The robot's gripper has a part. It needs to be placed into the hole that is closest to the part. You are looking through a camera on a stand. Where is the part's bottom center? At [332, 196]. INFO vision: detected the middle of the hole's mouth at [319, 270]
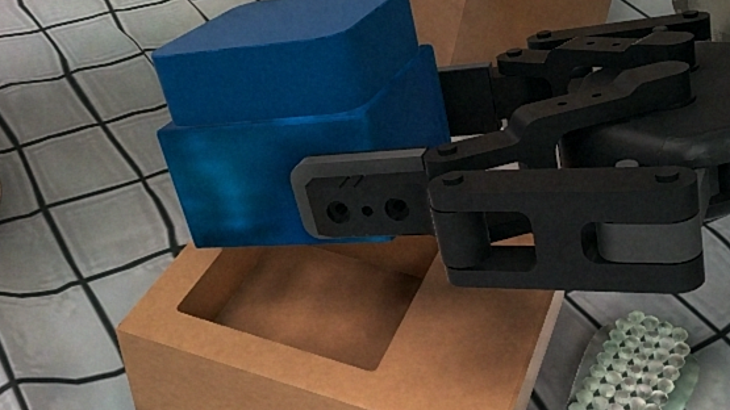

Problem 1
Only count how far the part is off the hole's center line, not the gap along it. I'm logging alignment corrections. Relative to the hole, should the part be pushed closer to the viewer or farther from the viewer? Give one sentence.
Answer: It should be pushed closer to the viewer.
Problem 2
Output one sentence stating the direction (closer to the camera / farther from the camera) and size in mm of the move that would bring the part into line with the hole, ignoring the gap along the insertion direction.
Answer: Move it 9.2 mm closer to the camera.
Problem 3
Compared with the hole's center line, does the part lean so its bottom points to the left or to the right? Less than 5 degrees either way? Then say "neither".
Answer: Right
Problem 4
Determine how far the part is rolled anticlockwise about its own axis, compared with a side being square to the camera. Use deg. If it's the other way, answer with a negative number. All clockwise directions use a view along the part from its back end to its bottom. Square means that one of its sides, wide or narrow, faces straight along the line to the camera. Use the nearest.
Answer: -28
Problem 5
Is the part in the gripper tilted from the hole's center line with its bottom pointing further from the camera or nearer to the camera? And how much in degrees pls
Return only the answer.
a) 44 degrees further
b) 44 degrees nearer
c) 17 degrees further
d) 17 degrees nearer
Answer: d
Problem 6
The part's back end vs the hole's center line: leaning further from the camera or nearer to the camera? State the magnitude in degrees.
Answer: Further, 17 degrees
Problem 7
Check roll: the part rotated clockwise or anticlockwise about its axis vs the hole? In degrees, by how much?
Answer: Anticlockwise, 4 degrees
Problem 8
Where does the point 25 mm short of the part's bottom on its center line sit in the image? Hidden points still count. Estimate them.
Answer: [312, 122]
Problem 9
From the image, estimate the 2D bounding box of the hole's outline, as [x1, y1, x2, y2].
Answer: [174, 186, 447, 373]
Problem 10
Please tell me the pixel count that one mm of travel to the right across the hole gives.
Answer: 3.2
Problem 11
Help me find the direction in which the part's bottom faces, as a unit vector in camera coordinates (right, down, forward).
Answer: [0.17, 0.89, 0.43]
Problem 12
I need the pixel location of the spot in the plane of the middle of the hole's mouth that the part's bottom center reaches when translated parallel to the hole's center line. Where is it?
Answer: [332, 250]
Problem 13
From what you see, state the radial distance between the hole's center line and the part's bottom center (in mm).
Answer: 10.3 mm
